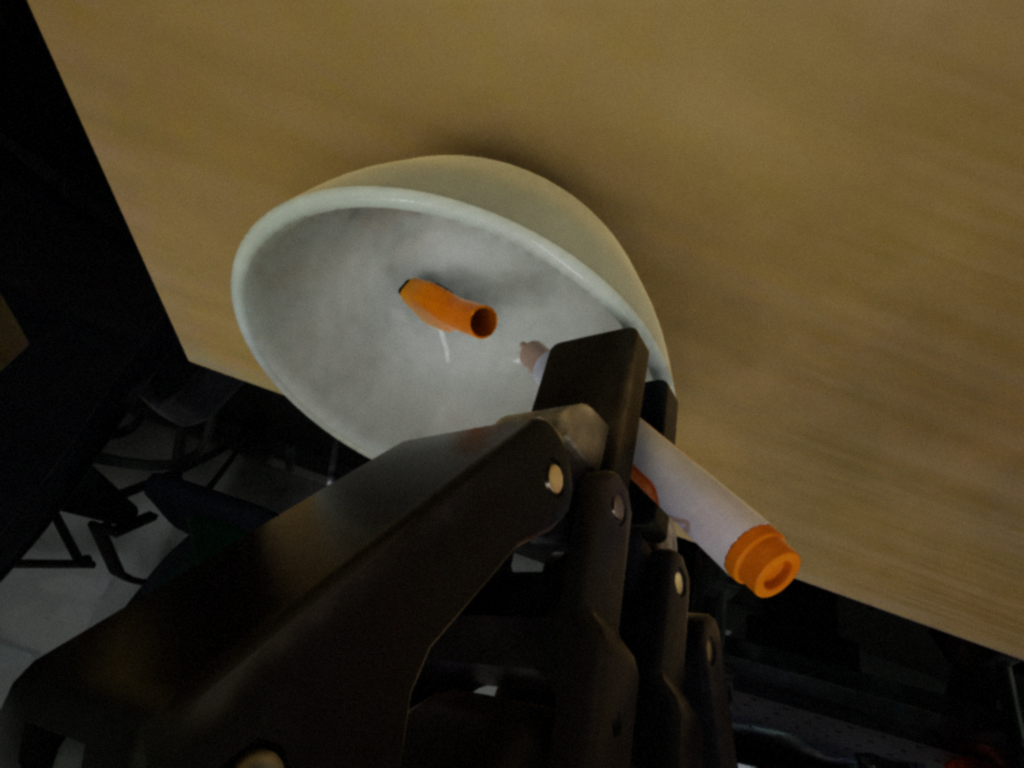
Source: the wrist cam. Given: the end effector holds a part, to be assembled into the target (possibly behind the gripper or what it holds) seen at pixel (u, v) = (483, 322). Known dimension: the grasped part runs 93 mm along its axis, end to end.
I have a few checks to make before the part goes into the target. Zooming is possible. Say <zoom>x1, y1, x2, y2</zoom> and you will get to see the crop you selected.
<zoom>430, 290, 580, 440</zoom>
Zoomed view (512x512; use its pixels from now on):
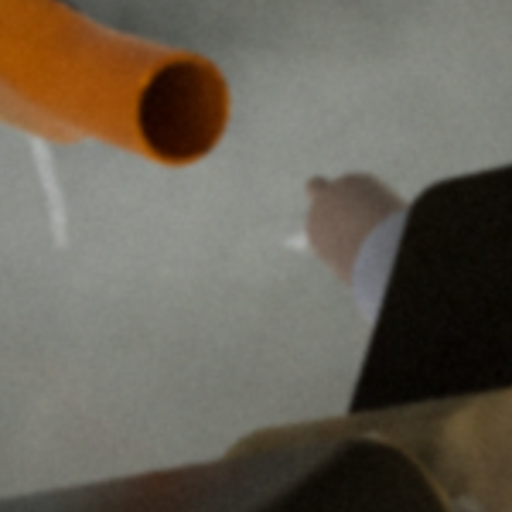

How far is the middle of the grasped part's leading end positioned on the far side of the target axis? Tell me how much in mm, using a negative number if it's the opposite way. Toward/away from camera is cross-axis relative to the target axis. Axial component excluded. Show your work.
Leading end at [313, 184], target at [182, 110]
Gap along the axis ≈ 20.1 mm
Pushed straight in, it lands at [188, 140]
Its miss has a component of 15.5 px farther from the camera
Scale that way ≈ 9.44 px/mm
Offset = 15.5 / 9.44 = 1.6 mm
=> 1.6

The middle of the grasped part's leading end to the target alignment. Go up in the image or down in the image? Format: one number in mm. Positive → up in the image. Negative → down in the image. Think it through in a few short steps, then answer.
Leading end at [313, 184], target at [182, 110]
Gap along the axis ≈ 20.1 mm
Pushed straight in, it lands at [188, 140]
Its miss has a component of 26.9 px down in the image
Scale that way ≈ 11.17 px/mm
Offset = 26.9 / 11.17 = 2.4 mm
=> 2.4

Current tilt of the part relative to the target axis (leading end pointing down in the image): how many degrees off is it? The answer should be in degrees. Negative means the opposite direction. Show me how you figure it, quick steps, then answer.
Leading end at [313, 184]
10 mm back along its center line: [365, 232]
If it were straight, that would be at [384, 209]
The difference has a component of 28.3 px down in the image
At about 12.88 px/mm, that's 28.3 / 12.88 = 2.2 mm
Its tail end leans asin(2.2 / 10) = 13° that way, so its leading end points up in the image
=> -13

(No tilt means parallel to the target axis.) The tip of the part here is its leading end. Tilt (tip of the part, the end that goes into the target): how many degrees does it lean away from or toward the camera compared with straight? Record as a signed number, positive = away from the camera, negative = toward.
5°

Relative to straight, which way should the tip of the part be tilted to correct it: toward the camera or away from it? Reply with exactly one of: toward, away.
toward

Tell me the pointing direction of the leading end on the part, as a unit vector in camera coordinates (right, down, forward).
[-0.39, -0.43, 0.81]

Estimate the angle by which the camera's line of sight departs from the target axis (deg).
32°
